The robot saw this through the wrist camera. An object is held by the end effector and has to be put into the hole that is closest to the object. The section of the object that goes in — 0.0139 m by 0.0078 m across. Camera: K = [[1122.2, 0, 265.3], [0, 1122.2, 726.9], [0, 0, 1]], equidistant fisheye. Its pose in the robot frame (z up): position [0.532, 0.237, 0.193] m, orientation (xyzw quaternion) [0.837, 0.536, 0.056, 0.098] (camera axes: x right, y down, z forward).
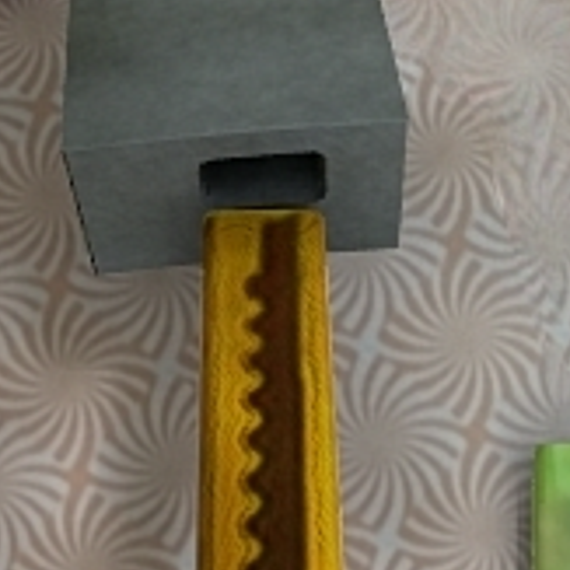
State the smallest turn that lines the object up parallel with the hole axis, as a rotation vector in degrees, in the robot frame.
[-1, 3, 3]
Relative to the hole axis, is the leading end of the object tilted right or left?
Right
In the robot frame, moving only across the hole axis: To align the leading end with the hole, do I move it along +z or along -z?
+z
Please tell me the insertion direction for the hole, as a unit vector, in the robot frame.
[-0.82, 0.29, -0.49]
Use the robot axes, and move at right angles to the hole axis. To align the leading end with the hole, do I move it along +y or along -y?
+y
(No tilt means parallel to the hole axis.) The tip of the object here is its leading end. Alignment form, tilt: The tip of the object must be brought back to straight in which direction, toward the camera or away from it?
The tip must be brought back 3° toward the camera.
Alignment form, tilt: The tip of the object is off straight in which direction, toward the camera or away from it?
The tip is off straight by 3° away from the camera.
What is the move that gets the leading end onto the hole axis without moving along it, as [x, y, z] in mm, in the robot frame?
[-2.3, 1.4, 4.7]
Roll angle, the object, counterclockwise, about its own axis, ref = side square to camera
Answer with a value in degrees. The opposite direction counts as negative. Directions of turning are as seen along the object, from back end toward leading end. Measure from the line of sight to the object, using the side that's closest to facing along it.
0
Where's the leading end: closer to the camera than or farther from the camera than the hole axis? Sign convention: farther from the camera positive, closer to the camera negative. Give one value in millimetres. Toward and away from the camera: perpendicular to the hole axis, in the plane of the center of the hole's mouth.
5.4
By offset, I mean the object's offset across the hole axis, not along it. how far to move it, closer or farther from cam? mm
closer, 5.4 mm
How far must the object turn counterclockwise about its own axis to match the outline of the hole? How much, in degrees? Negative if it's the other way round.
2
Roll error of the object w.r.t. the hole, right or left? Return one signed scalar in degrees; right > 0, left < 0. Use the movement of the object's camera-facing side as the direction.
2
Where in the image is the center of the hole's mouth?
[263, 181]
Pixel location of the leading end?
[263, 228]
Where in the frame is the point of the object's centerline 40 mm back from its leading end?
[268, 516]
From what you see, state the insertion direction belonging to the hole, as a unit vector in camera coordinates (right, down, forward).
[-0.07, -0.95, 0.29]
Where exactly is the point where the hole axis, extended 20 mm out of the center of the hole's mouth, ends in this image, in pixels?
[277, 313]
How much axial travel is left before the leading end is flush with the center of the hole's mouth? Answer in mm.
2.7 mm
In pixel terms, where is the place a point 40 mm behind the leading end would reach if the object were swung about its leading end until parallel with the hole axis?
[292, 525]
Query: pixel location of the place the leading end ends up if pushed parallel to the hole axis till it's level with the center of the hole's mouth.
[261, 212]
